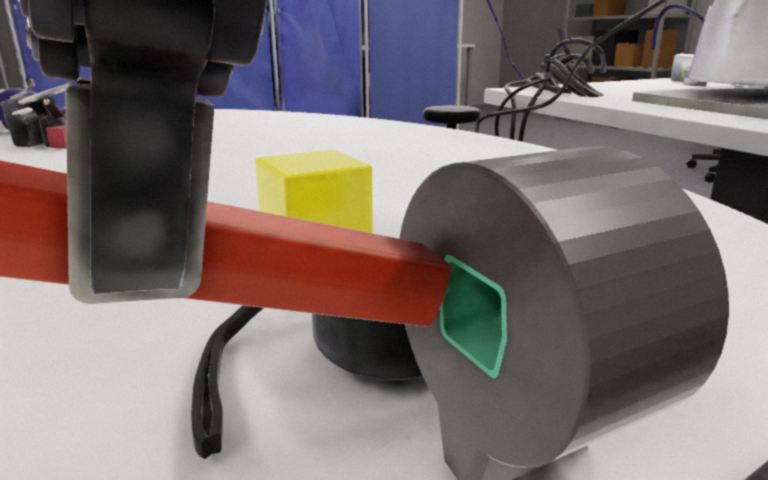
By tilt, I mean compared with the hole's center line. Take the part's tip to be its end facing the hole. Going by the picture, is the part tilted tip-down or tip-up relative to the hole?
tip-down
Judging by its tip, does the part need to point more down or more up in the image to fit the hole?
up
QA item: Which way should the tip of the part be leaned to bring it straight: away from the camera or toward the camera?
The tip should be leaned 7° toward the camera.
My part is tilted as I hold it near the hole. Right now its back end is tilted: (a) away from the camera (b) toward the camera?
b
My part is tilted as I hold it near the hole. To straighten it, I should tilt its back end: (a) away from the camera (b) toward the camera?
a
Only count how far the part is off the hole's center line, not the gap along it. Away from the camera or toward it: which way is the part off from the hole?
away
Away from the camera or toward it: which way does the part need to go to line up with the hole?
toward
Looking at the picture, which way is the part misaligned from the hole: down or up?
Up
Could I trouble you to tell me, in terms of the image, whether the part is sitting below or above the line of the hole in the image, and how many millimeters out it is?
Above, 10.1 mm
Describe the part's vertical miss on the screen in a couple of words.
Too far up
